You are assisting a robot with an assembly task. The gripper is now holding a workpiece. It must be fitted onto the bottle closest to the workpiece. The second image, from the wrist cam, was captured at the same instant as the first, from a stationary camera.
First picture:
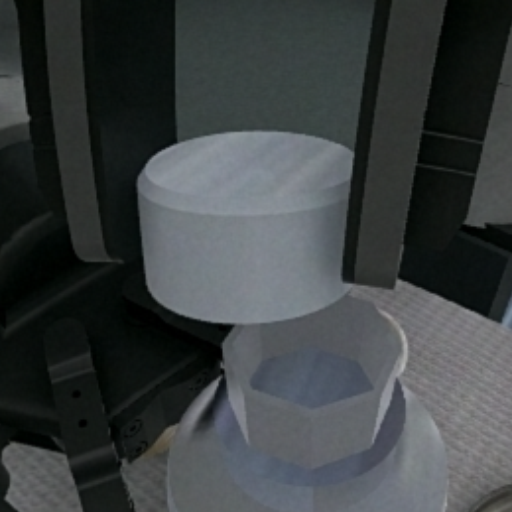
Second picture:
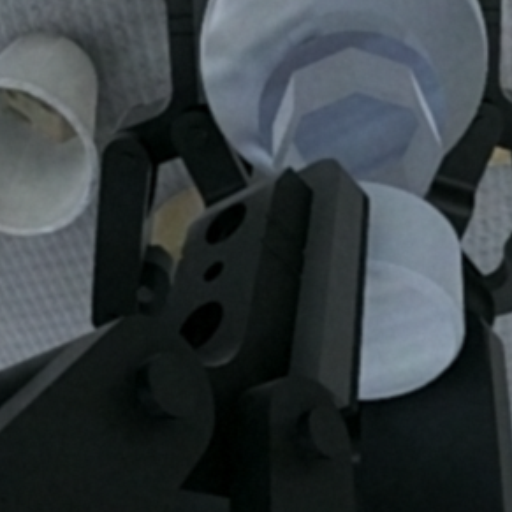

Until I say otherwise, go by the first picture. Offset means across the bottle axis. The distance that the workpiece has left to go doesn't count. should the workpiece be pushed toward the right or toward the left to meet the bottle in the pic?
toward the right
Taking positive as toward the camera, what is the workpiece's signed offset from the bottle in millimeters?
-10.9 mm
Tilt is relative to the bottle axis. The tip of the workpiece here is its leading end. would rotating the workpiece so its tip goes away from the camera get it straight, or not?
yes
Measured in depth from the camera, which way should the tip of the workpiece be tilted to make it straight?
Away from the camera
